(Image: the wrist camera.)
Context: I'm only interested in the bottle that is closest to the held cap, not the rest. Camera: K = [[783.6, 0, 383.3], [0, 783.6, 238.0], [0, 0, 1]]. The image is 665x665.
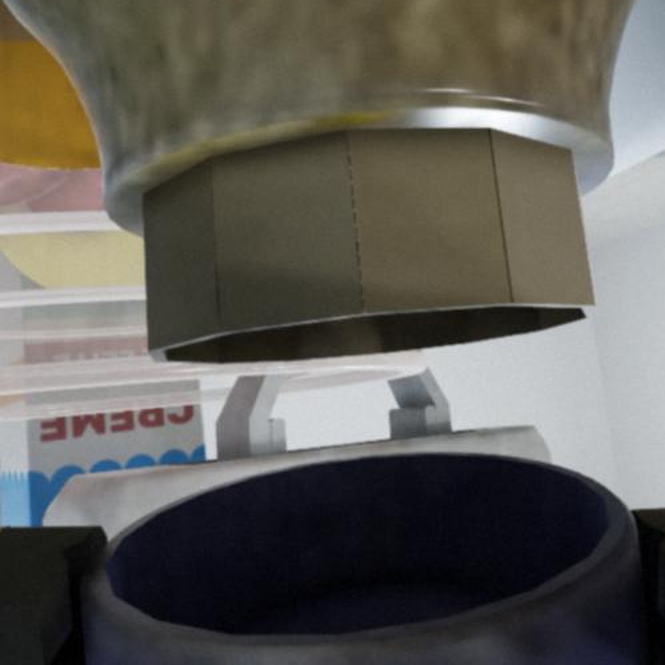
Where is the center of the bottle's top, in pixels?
(377, 339)
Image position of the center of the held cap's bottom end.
(360, 518)
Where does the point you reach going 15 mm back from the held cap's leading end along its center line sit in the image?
(373, 658)
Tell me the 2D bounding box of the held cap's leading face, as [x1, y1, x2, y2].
[80, 450, 636, 651]
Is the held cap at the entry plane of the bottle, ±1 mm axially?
no
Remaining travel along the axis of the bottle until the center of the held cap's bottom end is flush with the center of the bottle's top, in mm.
19.1 mm
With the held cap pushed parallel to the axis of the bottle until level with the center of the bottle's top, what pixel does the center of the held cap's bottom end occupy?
(345, 342)
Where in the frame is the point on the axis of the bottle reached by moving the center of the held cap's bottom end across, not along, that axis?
(393, 514)
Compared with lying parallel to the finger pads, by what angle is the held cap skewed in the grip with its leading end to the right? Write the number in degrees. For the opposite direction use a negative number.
-4
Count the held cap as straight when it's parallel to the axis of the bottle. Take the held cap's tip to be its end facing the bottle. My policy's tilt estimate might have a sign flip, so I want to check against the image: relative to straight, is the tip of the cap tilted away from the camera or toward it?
The tip is tilted toward the camera.
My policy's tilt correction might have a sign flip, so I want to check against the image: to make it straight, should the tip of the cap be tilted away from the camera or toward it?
The tip should be tilted away from the camera.
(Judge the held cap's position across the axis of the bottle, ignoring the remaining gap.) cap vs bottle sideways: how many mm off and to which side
3.6 mm, left
